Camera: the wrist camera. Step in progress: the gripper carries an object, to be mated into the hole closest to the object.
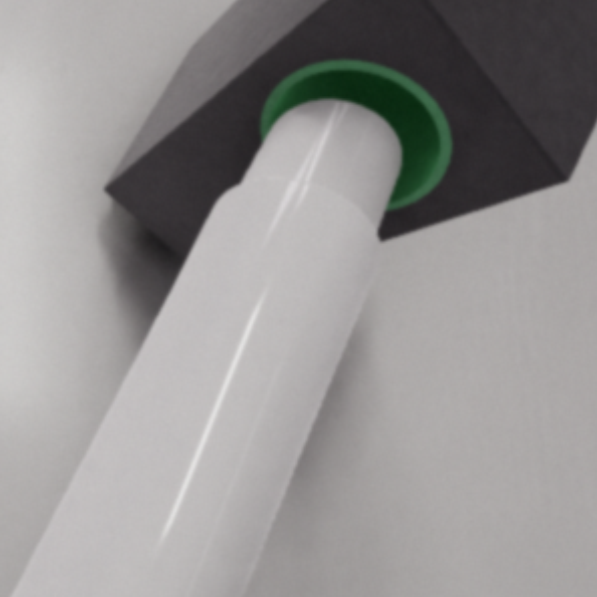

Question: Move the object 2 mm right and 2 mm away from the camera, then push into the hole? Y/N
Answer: No. Swing the object's tail end 3° left, pivoting on its leading end. Then make that move, and guide it straight in.
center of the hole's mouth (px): [348, 145]
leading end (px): [332, 152]
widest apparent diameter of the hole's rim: 173 px
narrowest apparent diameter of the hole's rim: 133 px
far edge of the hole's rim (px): [319, 196]
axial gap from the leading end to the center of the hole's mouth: 4 mm
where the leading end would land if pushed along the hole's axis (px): [342, 134]
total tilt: 4°
